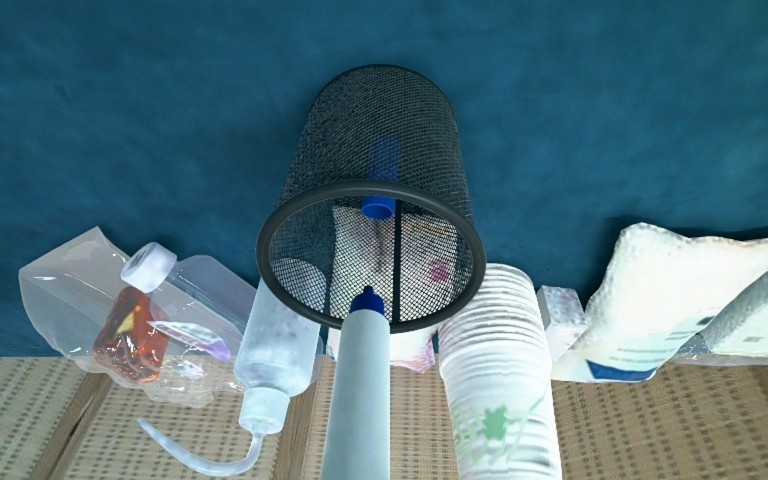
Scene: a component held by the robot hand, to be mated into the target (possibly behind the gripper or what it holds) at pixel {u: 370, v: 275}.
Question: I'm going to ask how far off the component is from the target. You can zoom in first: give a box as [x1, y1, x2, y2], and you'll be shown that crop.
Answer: [80, 40, 520, 480]
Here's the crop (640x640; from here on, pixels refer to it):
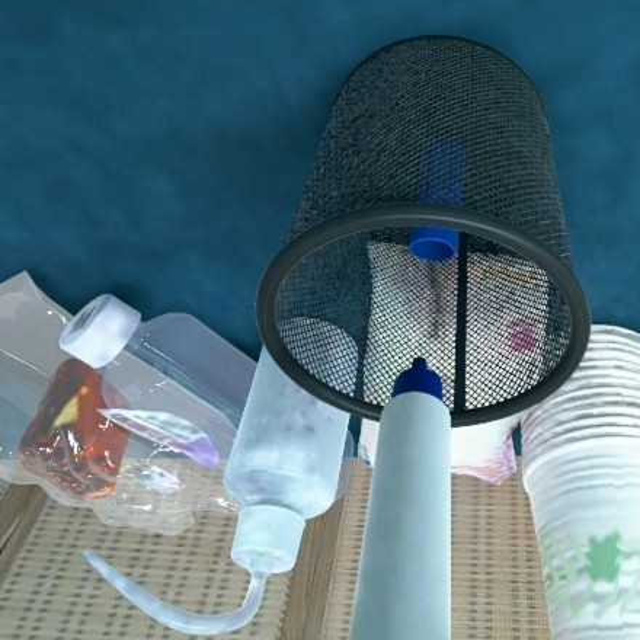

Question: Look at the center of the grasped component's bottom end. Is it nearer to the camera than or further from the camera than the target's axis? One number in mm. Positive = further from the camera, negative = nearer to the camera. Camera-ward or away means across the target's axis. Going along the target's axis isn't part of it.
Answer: +4

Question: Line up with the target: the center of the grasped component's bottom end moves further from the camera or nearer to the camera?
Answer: Nearer

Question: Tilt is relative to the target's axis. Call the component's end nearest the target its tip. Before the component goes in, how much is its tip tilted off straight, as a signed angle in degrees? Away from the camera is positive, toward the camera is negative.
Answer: +17°

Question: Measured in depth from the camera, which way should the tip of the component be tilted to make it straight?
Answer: Toward the camera

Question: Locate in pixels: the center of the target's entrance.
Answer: (422, 342)

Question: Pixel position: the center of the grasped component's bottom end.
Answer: (419, 362)

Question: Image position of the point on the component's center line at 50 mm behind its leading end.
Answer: (409, 506)

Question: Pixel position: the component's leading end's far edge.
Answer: (419, 368)

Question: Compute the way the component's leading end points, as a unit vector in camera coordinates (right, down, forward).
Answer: [0.01, -0.49, 0.87]

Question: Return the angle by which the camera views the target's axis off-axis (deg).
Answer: 51°

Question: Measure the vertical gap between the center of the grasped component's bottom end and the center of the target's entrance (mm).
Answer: 3 mm

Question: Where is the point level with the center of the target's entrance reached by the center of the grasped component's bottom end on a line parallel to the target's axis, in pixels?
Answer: (420, 352)

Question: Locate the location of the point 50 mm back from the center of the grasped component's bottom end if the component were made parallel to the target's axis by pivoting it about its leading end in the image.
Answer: (403, 545)

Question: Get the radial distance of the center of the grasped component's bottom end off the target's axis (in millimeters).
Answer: 4 mm
